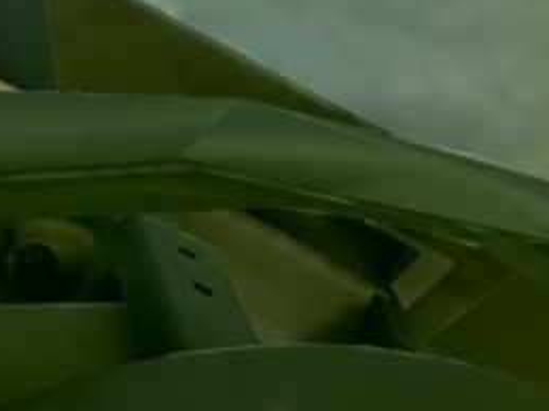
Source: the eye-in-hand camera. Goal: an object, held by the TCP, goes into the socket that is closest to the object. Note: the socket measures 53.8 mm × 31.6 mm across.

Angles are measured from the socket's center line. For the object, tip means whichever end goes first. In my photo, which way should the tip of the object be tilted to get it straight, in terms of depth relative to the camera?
Away from the camera

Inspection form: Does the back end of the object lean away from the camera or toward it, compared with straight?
The back end leans 3° away from the camera.

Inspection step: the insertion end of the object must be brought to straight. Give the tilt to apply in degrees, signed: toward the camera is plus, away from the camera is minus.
-3°

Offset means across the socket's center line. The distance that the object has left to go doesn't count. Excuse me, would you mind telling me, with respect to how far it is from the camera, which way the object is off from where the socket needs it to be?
Too near the camera
